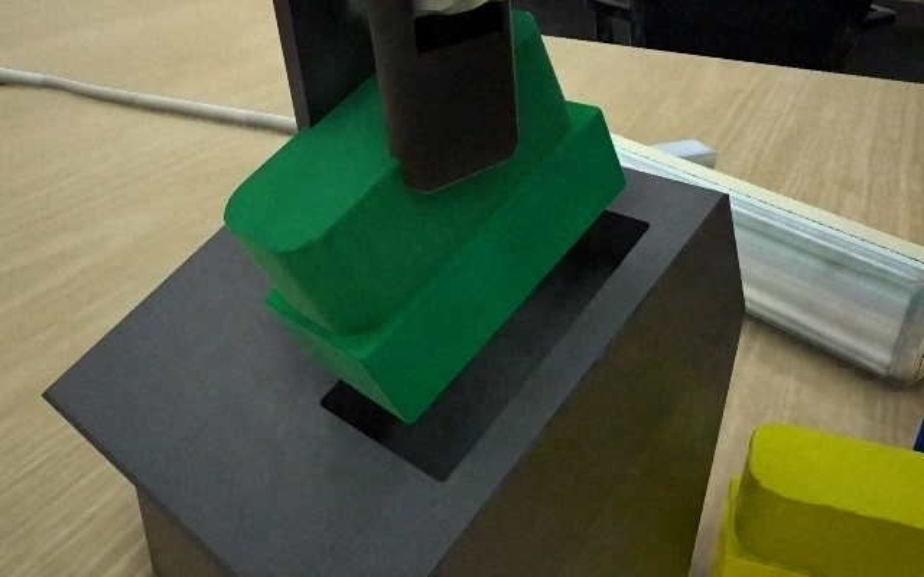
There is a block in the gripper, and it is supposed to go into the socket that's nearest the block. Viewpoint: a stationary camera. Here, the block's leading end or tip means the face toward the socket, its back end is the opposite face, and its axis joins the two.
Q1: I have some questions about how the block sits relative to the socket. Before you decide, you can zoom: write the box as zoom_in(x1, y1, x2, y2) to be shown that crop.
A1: zoom_in(210, 30, 750, 570)
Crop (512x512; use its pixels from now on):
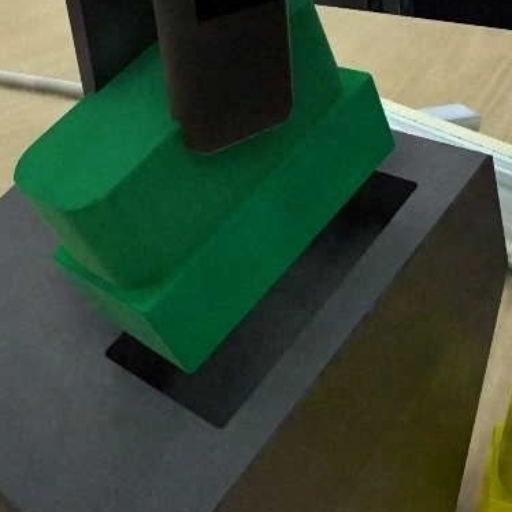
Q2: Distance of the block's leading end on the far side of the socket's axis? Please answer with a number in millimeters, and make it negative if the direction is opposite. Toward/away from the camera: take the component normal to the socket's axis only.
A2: 2.7
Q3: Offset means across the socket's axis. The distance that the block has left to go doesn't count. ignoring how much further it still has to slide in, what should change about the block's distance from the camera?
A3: make it closer
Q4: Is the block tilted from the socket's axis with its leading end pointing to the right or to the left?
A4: right
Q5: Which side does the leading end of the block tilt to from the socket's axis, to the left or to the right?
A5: right
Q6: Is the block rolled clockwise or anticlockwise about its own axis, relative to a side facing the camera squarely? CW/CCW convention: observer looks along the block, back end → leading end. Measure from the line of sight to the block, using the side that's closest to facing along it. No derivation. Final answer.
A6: anticlockwise
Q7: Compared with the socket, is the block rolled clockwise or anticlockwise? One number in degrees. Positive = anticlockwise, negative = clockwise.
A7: -3
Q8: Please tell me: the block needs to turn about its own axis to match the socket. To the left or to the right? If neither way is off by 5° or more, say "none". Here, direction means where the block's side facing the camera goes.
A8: none
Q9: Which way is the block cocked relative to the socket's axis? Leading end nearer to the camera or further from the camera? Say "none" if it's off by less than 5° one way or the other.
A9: none
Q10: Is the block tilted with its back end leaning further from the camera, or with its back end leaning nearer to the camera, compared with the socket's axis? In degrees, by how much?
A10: 2° further
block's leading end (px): (246, 228)
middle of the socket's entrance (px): (262, 268)
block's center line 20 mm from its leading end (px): (206, 158)
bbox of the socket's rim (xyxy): [102, 145, 420, 431]
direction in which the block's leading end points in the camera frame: [0.38, 0.65, 0.66]
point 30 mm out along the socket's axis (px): (212, 166)
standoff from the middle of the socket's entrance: 9.6 mm
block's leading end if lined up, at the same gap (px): (247, 238)
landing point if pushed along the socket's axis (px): (261, 258)
